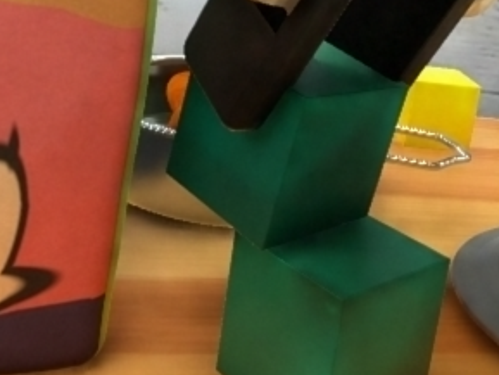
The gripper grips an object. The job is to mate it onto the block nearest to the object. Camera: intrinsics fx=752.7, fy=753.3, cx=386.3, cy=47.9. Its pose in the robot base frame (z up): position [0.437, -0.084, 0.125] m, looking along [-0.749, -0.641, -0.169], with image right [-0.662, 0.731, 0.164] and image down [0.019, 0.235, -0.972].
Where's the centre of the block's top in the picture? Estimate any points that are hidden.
(344, 243)
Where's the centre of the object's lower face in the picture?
(268, 195)
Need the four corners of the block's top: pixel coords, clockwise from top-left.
(233, 228), (344, 201), (452, 257), (343, 299)
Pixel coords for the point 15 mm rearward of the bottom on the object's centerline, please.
(287, 127)
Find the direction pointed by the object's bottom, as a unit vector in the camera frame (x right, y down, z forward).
[-0.29, 0.92, 0.25]
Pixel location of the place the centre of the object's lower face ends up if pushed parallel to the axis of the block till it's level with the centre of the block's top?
(266, 210)
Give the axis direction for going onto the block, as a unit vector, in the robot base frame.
[0.00, 0.00, -1.00]
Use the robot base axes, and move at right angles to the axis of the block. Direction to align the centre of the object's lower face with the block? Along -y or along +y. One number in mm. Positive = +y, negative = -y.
18.5
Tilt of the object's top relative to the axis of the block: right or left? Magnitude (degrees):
7 degrees right
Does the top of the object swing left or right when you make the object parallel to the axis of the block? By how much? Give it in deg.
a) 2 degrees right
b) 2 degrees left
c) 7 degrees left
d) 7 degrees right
c
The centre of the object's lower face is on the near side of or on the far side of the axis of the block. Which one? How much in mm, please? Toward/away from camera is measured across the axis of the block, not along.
10.3 mm to the far side
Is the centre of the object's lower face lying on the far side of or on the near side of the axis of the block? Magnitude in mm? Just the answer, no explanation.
10.3 mm to the far side
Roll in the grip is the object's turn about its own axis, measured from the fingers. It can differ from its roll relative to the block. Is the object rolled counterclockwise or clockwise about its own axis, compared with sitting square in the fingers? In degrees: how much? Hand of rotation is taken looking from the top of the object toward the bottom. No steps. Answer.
5 degrees counterclockwise
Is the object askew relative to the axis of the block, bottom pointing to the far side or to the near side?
Far side
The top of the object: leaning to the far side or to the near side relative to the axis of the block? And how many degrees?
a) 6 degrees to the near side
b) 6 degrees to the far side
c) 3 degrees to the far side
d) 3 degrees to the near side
a
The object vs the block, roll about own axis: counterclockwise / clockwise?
Counterclockwise
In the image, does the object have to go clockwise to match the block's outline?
Yes.
